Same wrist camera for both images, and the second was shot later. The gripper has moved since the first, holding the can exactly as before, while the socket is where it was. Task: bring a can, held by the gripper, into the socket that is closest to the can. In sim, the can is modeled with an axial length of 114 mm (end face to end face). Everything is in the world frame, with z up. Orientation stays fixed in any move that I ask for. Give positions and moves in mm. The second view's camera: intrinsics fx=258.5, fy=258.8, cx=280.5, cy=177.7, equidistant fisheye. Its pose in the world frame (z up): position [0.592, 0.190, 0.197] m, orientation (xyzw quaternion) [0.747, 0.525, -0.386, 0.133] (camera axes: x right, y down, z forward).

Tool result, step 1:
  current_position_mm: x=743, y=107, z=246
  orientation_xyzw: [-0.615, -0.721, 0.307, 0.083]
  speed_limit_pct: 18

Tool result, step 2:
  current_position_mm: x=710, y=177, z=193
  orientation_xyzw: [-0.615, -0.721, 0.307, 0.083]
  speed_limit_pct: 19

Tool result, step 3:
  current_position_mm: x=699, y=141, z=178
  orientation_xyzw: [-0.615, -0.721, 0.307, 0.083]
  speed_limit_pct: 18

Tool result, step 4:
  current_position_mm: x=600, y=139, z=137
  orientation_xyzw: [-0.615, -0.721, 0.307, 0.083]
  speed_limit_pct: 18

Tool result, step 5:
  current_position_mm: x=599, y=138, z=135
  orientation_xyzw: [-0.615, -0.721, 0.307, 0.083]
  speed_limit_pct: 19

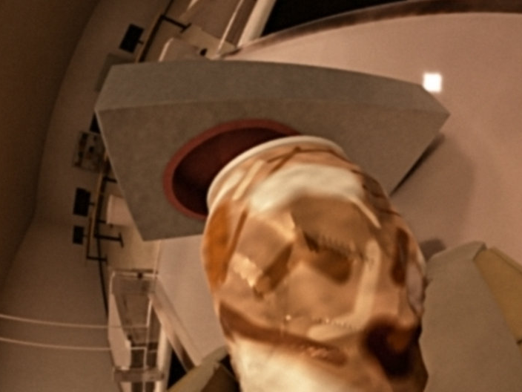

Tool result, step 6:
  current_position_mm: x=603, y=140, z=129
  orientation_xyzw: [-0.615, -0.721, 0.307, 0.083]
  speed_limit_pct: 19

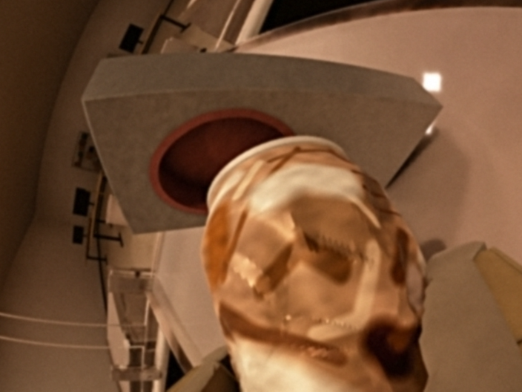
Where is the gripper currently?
x=603, y=140, z=129

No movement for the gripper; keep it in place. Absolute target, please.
x=603, y=140, z=129

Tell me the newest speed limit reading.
19%
